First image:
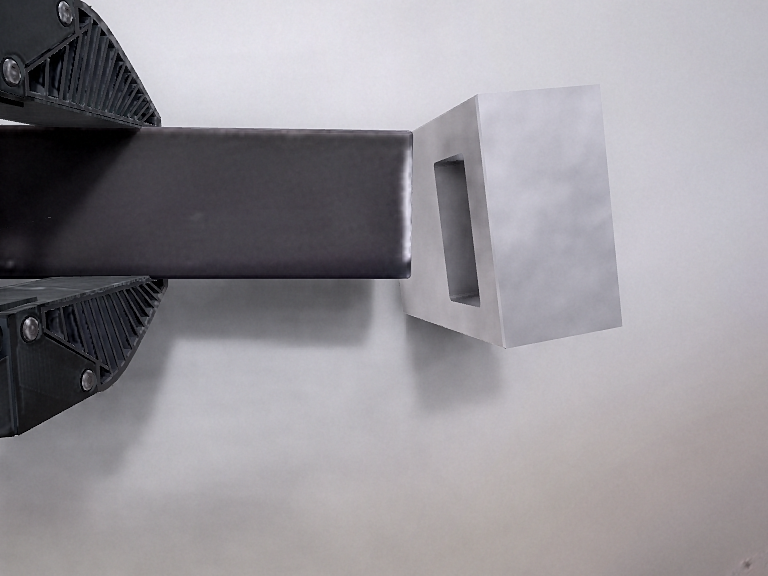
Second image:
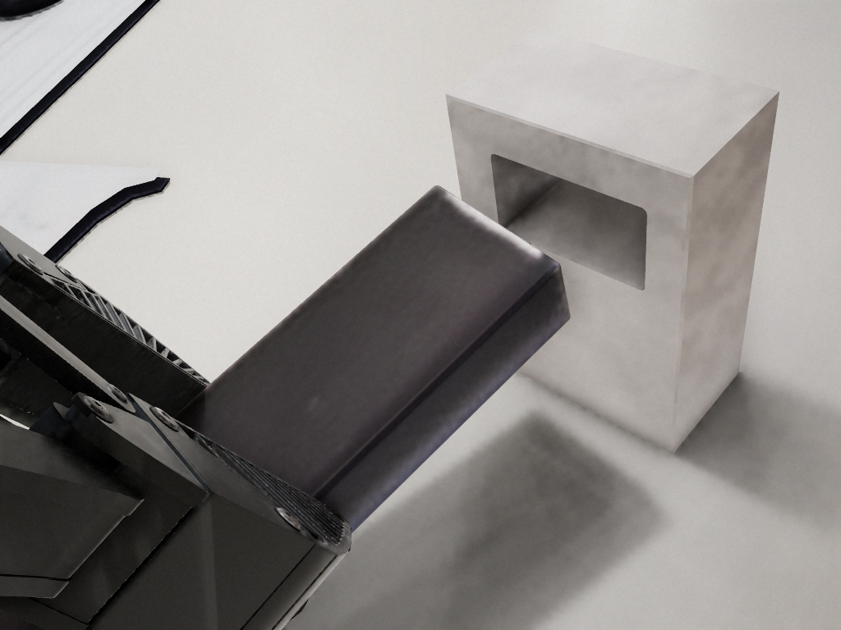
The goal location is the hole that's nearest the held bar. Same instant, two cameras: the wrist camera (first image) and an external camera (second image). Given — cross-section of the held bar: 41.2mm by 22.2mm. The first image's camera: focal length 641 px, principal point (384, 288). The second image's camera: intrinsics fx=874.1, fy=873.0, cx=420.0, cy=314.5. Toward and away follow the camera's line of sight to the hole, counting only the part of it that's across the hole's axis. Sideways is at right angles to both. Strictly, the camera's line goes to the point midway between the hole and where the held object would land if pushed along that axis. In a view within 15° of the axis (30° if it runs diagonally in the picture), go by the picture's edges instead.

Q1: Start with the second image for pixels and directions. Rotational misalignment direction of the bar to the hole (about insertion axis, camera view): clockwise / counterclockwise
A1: clockwise
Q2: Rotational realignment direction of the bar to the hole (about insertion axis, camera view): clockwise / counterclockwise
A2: counterclockwise
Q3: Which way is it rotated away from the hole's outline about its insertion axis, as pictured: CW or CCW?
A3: CW
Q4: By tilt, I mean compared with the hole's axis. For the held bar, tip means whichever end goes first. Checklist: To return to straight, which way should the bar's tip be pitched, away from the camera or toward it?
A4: The tip should be pitched 14° away from the camera.
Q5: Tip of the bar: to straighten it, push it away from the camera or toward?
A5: Away
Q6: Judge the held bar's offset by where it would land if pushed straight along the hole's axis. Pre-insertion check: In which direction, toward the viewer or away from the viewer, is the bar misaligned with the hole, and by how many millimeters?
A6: Away from the viewer, 9.2 mm
